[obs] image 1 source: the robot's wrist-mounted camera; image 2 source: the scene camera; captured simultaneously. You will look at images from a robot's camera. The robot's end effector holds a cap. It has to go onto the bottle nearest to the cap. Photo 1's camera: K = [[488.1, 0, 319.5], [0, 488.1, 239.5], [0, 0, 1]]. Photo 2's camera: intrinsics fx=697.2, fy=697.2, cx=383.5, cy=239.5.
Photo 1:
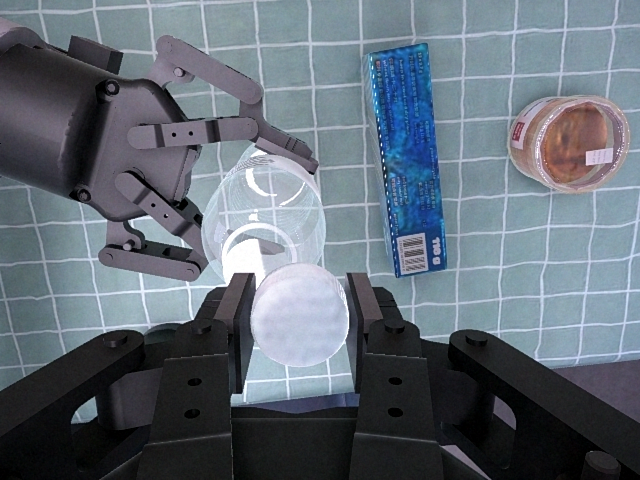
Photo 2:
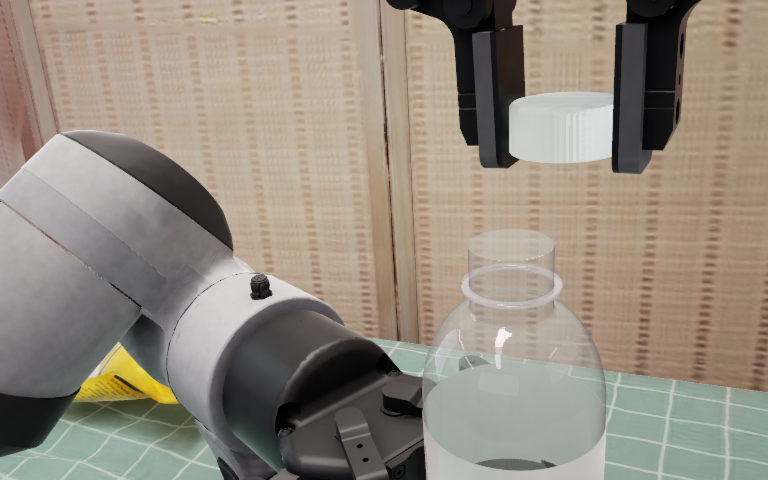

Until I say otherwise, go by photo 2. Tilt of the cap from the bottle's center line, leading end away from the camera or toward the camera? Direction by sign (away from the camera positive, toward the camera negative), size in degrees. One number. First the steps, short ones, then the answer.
If it were straight, the cap would be seen about 76° from end-on
It's seen about 77° from end-on
Its tail end leans 77 - 76 = 1° away from the camera, so its leading end points toward the camera
=> -1

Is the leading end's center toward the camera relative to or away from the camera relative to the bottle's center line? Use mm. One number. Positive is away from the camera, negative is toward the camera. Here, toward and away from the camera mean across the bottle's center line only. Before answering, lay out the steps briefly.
Photo 2: leading end at (564, 150), bottle at (510, 243)
Photo 1: leading end at (300, 305), bottle at (257, 271)
Let g be the gap along the axis, d the offset away from photo 2's camera, and s the offset to the right in photo 2
s ≈ 15.3 mm
In photo 2 it looks 25.7 mm out along the axis: 0.93 g + 0.37 d - 0.01 s = 25.7
In photo 1 it looks 8.4 mm out along the axis: 0.37 g - 0.81 d - 0.46 s = 8.4
Solving: g = 29.9 mm, d = -5.4 mm
=> -5.4

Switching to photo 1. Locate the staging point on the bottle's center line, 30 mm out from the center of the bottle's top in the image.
(250, 304)

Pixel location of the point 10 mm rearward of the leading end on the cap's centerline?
(300, 319)

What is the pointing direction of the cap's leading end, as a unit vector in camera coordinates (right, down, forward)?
[-0.04, -0.29, 0.96]

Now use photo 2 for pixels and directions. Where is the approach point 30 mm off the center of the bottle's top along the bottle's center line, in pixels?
(509, 146)

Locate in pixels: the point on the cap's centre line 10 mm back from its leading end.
(565, 113)

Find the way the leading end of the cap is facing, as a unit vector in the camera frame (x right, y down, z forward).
[0.08, 0.94, 0.34]

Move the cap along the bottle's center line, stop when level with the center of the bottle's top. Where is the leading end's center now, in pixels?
(563, 250)

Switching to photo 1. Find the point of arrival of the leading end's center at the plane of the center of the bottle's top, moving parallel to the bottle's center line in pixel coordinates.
(299, 272)
